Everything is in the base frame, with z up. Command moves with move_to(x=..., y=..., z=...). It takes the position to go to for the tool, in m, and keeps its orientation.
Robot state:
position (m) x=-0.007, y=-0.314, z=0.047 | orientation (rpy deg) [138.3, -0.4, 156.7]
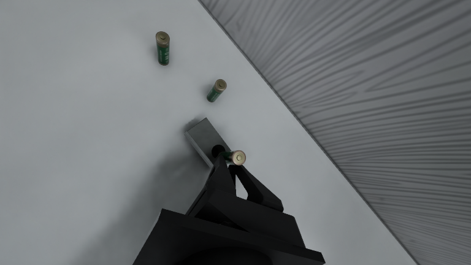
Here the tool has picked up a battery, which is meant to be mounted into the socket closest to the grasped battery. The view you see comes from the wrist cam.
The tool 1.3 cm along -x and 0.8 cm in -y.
move_to(x=-0.020, y=-0.322, z=0.047)
